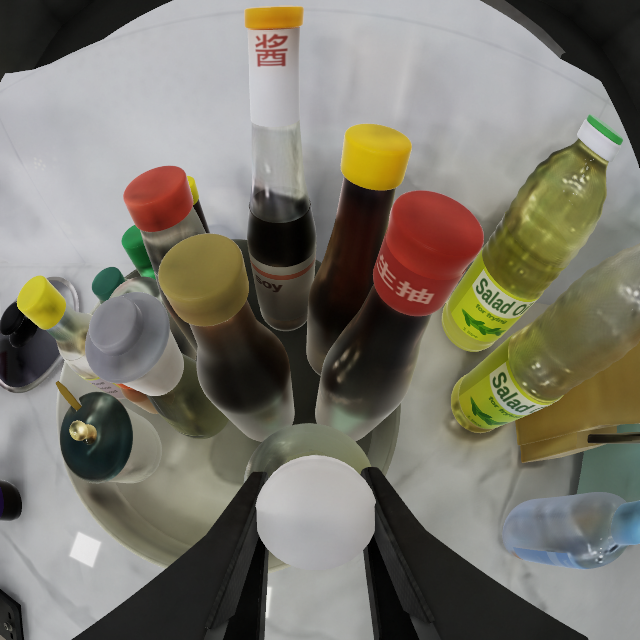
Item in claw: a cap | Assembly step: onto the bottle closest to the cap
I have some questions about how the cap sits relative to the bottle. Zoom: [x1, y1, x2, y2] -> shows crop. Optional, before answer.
[220, 400, 430, 610]
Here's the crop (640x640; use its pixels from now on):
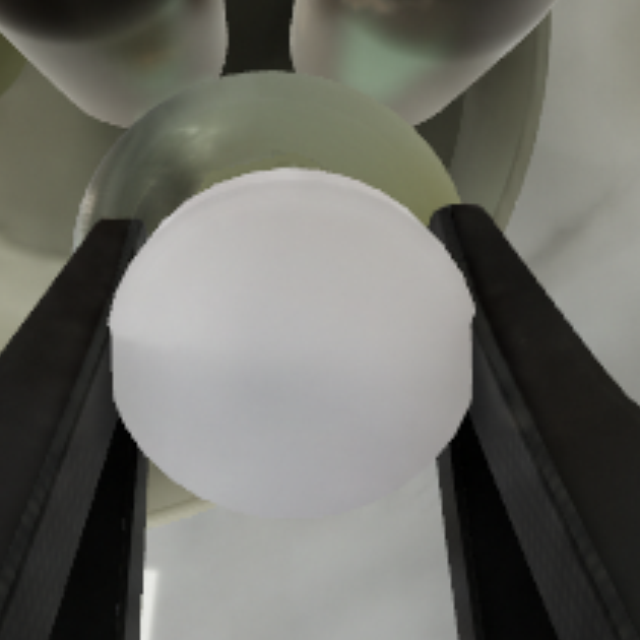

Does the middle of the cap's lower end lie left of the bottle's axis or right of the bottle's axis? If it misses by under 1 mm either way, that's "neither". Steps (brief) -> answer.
Leading end at [291, 327], bottle at [279, 263]
Gap along the axis ≈ 17.0 mm
Pushed straight on, it lands at [286, 317]
Its miss has a component of 6.4 px right
Scale that way ≈ 9.14 px/mm
Offset = 6.4 / 9.14 = 0.7 mm
So: neither

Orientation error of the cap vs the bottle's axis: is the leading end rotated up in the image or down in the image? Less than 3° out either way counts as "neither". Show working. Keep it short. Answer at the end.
Leading end at [291, 327]
10 mm back along its center line: [294, 357]
If it were straight, that would be at [296, 335]
The difference has a component of 22.2 px down in the image
At about 11.39 px/mm, that's 22.2 / 11.39 = 1.9 mm
Its back end leans asin(1.9 / 10) = 11° that way, so its leading end points up in the image
So: Up

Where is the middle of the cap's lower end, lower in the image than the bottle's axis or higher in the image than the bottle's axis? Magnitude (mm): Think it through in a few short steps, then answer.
Leading end at [291, 327], bottle at [279, 263]
Gap along the axis ≈ 17.0 mm
Pushed straight on, it lands at [286, 317]
Its miss has a component of 53.1 px down in the image
Scale that way ≈ 8.67 px/mm
Offset = 53.1 / 8.67 = 6.1 mm
So: Lower, 6.1 mm
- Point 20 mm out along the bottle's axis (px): [285, 264]
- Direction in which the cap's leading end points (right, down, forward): [-0.03, 0.32, 0.95]
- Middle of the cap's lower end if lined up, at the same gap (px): [284, 264]
